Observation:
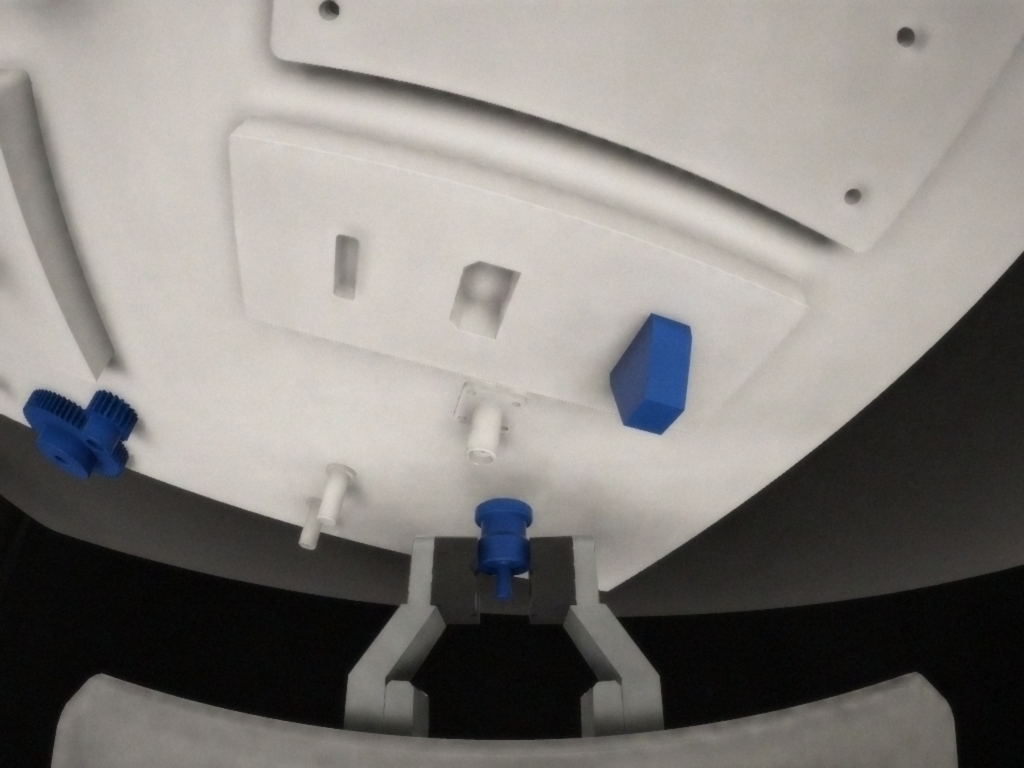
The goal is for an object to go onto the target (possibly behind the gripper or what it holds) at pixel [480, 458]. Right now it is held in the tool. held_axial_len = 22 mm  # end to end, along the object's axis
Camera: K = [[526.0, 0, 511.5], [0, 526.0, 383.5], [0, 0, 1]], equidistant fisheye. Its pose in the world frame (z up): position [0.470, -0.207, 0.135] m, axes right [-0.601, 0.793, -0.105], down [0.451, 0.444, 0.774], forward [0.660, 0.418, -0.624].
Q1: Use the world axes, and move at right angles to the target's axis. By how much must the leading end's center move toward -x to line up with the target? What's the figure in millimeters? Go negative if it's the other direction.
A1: -4.5
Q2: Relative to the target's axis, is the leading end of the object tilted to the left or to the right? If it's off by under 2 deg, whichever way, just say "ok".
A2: left
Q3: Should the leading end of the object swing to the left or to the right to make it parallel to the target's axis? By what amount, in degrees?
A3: right, 6 deg
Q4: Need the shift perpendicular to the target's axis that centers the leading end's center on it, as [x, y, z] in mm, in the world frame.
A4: [4.5, -6.2, 0.0]
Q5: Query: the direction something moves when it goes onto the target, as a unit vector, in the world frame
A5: [0.00, 0.00, -1.00]
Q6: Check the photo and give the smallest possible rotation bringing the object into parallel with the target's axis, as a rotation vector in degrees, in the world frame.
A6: [5, 4, 0]
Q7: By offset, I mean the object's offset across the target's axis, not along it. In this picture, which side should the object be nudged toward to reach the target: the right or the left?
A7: It should be nudged toward the left.
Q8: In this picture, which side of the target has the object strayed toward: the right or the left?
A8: It has strayed toward the right.
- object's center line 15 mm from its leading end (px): [503, 567]
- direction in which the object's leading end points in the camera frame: [0.00, -0.78, 0.62]
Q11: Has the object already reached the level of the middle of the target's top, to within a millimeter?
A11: no
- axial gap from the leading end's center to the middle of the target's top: 14.1 mm
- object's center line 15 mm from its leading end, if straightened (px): [496, 567]
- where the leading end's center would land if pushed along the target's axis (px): [509, 461]
